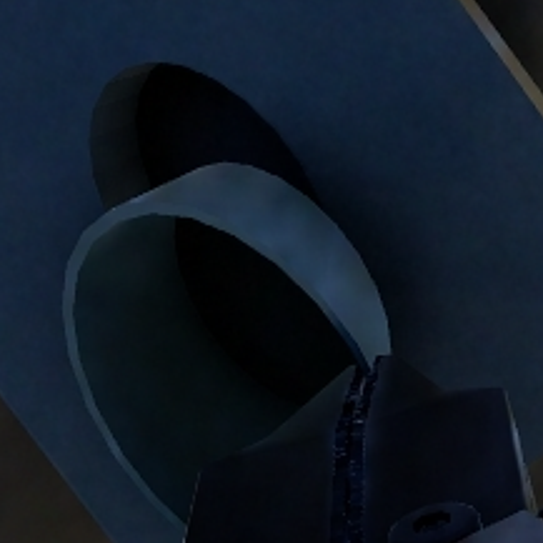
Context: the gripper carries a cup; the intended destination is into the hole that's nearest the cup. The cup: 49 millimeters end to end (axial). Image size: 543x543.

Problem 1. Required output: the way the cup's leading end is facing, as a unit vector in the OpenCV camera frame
[0.02, -0.20, 0.98]

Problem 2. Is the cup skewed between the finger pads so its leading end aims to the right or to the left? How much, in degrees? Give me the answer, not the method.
right, 1.0°

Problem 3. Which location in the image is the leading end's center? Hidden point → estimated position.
[281, 289]

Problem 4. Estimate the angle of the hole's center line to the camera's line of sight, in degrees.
12.1°

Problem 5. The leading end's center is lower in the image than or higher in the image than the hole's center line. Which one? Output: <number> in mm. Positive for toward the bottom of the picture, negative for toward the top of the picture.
+8.8

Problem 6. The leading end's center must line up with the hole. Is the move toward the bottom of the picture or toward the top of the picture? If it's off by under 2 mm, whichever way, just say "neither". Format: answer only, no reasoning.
up

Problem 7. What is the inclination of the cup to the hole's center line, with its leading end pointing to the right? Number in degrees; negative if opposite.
-1.6

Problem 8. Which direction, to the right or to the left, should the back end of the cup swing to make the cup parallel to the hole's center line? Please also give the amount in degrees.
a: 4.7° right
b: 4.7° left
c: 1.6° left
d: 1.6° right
c

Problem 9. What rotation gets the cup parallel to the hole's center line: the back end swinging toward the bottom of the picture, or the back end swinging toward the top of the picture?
up

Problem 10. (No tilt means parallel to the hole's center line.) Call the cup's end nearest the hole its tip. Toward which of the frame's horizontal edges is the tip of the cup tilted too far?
Toward the top edge

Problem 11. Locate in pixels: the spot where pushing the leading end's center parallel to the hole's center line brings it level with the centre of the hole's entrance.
[290, 276]

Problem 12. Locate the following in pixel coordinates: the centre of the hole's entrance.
[212, 208]
